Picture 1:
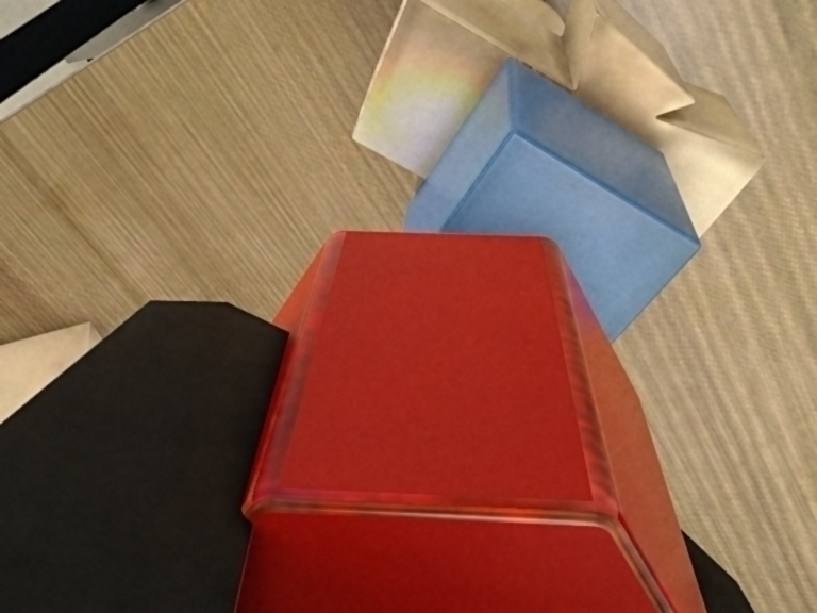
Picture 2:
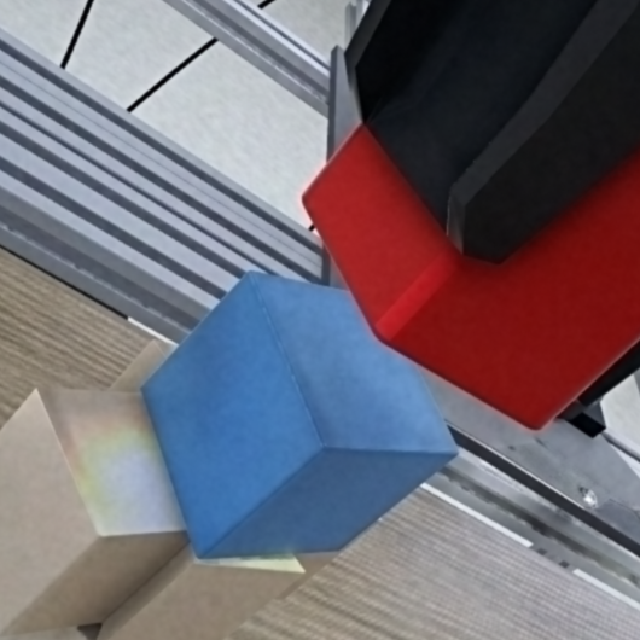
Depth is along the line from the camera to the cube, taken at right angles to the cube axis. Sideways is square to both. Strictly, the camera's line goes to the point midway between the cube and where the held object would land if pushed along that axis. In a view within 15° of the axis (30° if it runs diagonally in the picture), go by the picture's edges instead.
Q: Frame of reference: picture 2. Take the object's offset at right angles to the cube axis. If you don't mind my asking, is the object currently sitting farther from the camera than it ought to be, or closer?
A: closer
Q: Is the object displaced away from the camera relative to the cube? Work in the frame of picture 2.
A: No
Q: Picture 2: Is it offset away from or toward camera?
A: Toward
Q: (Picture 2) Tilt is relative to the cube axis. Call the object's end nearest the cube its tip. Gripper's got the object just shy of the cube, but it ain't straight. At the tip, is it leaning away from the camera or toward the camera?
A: Toward
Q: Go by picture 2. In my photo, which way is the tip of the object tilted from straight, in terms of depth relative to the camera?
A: Toward the camera
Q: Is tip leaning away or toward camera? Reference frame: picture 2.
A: toward
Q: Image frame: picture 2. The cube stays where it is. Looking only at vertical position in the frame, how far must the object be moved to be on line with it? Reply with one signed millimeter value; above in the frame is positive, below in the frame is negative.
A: +0.8 mm
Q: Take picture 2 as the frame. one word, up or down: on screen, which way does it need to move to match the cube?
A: up
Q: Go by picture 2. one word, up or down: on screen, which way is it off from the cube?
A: down
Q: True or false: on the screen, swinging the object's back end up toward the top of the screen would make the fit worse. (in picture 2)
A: True
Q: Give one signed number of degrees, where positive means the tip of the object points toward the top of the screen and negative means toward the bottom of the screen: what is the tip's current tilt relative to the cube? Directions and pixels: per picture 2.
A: -4
